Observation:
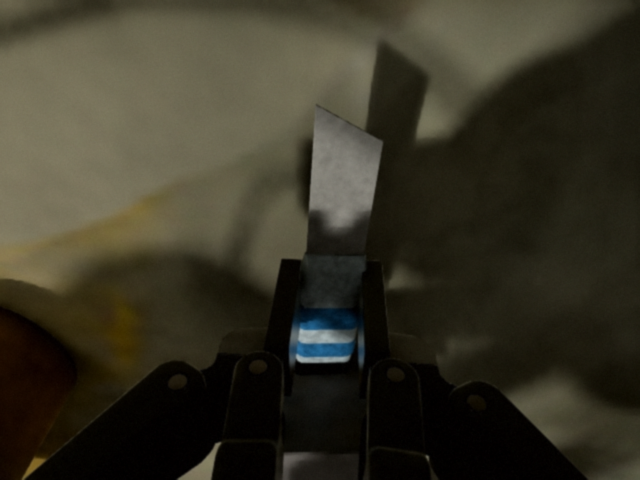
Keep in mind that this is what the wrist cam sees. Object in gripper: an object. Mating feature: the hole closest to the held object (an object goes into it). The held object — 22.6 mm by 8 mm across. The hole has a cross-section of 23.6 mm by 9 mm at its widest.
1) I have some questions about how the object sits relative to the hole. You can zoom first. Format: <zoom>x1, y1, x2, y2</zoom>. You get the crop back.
<zoom>160, 160, 420, 420</zoom>
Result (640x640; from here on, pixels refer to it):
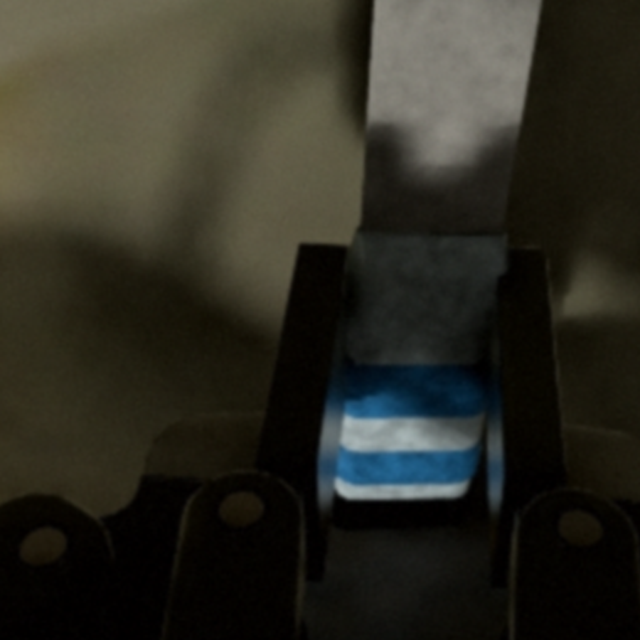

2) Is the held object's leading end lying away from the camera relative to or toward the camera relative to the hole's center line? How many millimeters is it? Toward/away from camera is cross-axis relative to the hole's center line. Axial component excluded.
Toward, 0.5 mm

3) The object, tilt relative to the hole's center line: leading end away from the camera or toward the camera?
Away

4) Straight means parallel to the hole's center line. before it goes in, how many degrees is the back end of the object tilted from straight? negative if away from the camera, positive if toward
+3°

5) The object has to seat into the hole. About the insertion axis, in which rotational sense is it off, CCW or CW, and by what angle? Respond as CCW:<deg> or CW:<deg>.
CCW:5

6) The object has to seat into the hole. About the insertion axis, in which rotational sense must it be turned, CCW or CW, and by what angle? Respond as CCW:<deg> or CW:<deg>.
CW:5

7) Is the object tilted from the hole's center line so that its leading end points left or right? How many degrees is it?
Left, 10°

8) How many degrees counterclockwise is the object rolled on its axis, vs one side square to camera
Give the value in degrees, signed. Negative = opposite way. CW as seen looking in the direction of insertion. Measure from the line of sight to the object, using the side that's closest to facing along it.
10

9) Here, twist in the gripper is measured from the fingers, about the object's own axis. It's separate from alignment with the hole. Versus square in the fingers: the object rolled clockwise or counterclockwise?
Counterclockwise
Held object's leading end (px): (401, 489)
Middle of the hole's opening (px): (400, 504)
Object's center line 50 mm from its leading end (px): (429, 248)
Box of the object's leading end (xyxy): [338, 473, 463, 505]
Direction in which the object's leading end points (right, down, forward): [-0.07, 0.78, 0.62]
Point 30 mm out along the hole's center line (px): (379, 373)
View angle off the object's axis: 36°
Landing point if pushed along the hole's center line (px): (404, 506)
